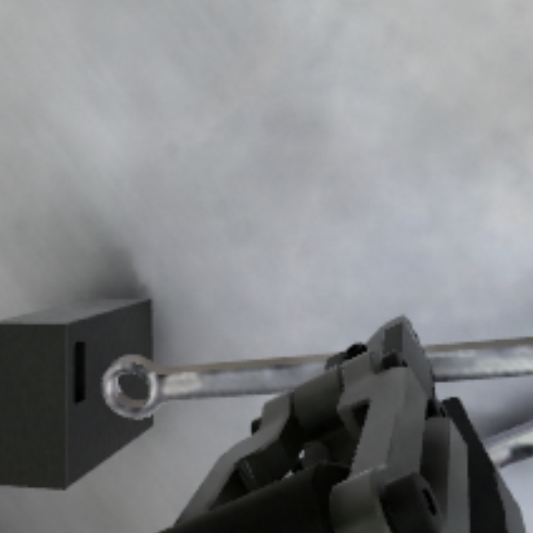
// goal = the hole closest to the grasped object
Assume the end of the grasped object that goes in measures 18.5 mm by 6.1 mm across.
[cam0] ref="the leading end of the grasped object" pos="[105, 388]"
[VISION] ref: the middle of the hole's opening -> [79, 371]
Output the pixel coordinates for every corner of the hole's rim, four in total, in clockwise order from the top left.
[74, 342], [85, 339], [85, 399], [74, 405]

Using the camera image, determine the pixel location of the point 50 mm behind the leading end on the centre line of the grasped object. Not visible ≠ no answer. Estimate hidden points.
[264, 376]

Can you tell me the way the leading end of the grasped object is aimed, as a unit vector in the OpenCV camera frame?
[-0.97, 0.14, 0.21]

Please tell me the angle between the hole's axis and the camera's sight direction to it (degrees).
61°

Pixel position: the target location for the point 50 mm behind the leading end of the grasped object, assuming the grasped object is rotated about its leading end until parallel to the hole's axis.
[264, 393]

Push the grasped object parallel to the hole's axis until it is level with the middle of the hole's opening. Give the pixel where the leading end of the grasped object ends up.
[62, 387]

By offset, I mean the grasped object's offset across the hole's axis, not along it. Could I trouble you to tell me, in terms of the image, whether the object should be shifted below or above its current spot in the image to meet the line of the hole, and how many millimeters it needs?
Above, 4.8 mm

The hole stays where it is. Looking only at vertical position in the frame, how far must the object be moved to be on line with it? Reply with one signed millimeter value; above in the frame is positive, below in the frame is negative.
+4.8 mm

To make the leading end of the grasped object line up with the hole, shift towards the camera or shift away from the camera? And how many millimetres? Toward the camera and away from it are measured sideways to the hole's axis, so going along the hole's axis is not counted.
Away, 9.5 mm

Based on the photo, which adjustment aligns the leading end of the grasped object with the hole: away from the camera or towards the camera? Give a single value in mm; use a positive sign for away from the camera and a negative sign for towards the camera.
9.5

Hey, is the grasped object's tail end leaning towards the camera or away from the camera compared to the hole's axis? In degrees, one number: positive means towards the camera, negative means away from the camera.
0

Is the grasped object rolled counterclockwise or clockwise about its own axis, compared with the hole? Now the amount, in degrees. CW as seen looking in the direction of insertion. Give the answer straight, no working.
Counterclockwise, 18°

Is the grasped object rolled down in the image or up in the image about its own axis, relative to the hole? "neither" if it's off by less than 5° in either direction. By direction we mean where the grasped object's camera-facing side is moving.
Down

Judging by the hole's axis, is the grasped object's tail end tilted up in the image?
Yes

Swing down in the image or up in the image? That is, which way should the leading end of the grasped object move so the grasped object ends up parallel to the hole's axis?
Up
